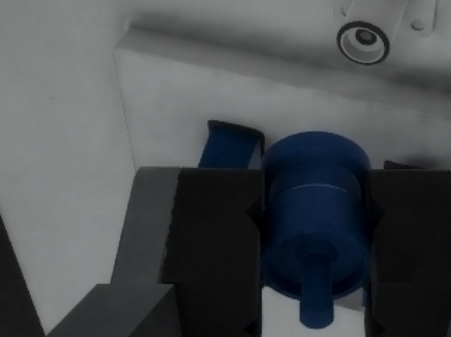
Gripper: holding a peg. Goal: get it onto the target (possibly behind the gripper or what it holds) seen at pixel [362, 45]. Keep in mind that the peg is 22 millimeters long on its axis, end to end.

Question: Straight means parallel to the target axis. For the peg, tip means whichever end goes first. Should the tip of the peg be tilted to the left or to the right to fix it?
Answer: The tip should be tilted to the right.
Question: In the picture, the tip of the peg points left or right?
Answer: left
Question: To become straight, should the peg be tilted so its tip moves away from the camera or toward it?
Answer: It should be tilted so its tip moves toward the camera.
